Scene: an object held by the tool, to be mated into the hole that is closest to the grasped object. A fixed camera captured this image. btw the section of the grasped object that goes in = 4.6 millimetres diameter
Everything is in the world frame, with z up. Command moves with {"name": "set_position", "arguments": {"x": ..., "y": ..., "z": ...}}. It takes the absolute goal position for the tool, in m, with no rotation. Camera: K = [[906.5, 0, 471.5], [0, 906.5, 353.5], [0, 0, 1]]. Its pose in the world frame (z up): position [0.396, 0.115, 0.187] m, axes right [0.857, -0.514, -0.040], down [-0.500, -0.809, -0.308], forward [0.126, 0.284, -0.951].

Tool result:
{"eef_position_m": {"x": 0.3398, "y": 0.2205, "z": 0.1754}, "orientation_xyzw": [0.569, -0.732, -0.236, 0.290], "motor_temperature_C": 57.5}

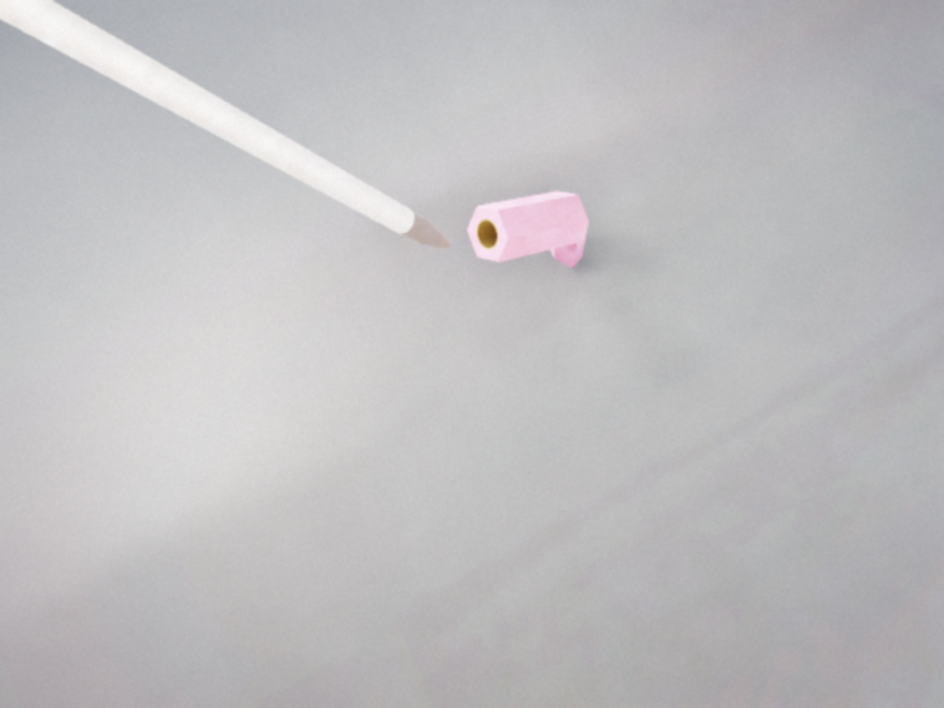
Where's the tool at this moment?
{"x": 0.3398, "y": 0.2205, "z": 0.1754}
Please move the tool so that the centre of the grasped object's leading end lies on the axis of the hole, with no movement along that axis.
{"name": "set_position", "arguments": {"x": 0.3392, "y": 0.2219, "z": 0.1745}}
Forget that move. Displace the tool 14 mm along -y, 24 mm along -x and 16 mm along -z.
{"name": "set_position", "arguments": {"x": 0.3158, "y": 0.2065, "z": 0.1594}}
